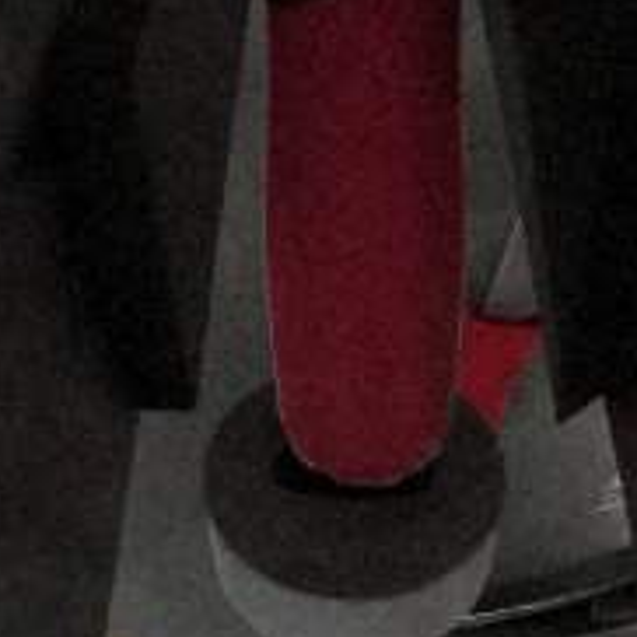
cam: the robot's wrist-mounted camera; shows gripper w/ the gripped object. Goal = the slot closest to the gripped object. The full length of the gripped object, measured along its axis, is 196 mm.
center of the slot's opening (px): (354, 470)
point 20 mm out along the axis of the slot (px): (354, 380)
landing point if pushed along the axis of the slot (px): (365, 486)

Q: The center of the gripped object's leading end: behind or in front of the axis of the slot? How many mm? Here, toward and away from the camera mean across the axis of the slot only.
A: in front, 2.7 mm

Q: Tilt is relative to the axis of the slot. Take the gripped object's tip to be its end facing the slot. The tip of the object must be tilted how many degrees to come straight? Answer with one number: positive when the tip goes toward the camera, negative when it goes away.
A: +4°
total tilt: 4 degrees
